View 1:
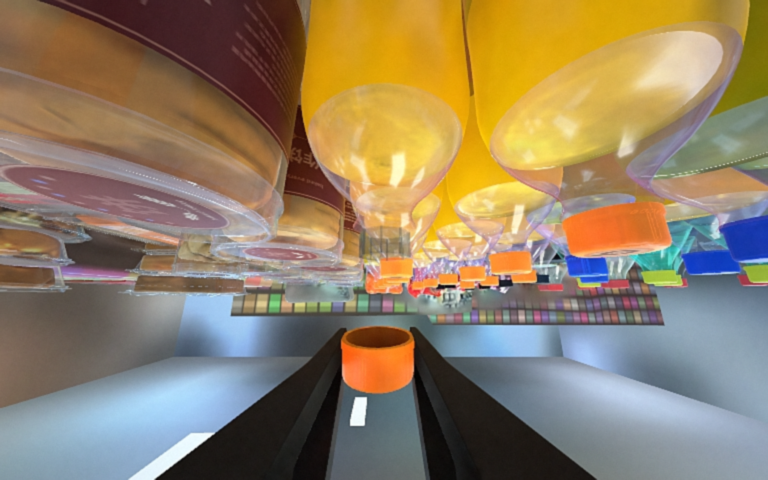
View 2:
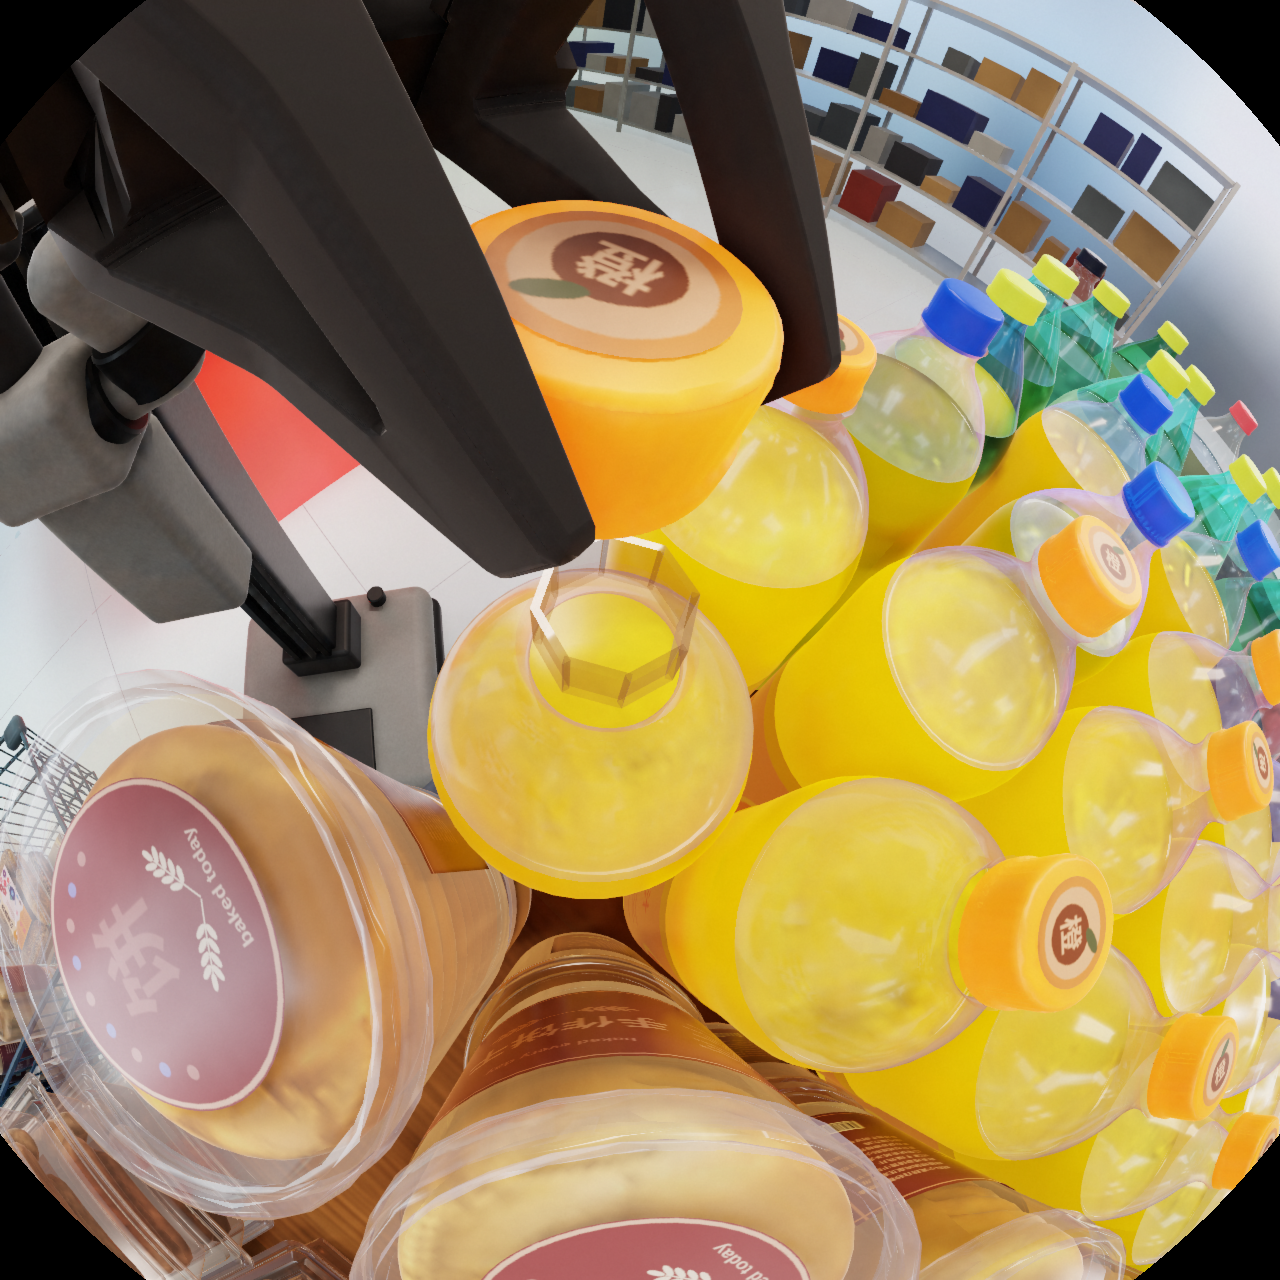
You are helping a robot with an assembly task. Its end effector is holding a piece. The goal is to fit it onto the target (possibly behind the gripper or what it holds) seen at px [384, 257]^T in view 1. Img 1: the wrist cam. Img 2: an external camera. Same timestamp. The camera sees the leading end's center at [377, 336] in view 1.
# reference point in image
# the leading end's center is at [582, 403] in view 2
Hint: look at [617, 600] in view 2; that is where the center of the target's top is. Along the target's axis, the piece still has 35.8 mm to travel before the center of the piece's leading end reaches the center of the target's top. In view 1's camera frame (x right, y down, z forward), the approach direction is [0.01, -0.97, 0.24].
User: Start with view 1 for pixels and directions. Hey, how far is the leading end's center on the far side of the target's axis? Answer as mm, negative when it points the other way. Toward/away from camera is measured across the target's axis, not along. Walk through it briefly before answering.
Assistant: View 1: leading end at [377, 336], target at [384, 257]
View 2: leading end at [582, 403], target at [617, 600]
Let g be the gap along the axis, d the offset away from view 1's camera, and s the offset to the right in view 1
s ≈ -2.6 mm
In view 1 it looks 34.1 mm out along the axis: 0.99 g + 0.17 d = 34.1
In view 2 it looks -7.4 mm across the axis (right is positive): 0.82 d + 0.57 s = -7.4
Solving: g = 35.7 mm, d = -7.2 mm
Final answer: -7.2
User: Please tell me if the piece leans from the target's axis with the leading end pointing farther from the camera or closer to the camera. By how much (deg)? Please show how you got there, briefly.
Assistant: Leading end at [377, 336]
10 mm back along its center line: [377, 360]
If it were straight, that would be at [377, 361]
The difference has a component of 0.9 px farther from the camera
At about 0.66 px/mm, that's 0.9 / 0.66 = 1.4 mm
Its tail end leans asin(1.4 / 10) = 8° that way, so its leading end points closer to the camera
Final answer: Closer, 8°
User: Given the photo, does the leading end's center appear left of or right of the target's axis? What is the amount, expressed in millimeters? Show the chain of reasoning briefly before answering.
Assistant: Leading end at [377, 336], target at [384, 257]
Gap along the axis ≈ 35.8 mm
Pushed straight on, it lands at [378, 254]
Its miss has a component of 5.4 px left
Scale that way ≈ 2.05 px/mm
Offset = 5.4 / 2.05 = 2.6 mm
Final answer: Left, 2.6 mm
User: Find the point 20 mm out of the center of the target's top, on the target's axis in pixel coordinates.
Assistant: [384, 298]
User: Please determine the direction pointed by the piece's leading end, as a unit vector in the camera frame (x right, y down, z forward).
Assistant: [0.00, -0.99, 0.11]
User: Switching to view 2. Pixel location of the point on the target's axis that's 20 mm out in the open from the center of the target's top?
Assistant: [633, 523]
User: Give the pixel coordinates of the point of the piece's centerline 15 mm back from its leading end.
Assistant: [612, 285]
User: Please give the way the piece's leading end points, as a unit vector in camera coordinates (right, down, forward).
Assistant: [-0.24, 0.31, 0.92]
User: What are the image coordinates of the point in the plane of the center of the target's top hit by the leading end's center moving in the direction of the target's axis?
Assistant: [571, 580]
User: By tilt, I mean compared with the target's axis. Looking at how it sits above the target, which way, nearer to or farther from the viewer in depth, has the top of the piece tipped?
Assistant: Toward the viewer
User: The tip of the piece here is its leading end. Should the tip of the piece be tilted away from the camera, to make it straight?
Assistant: No
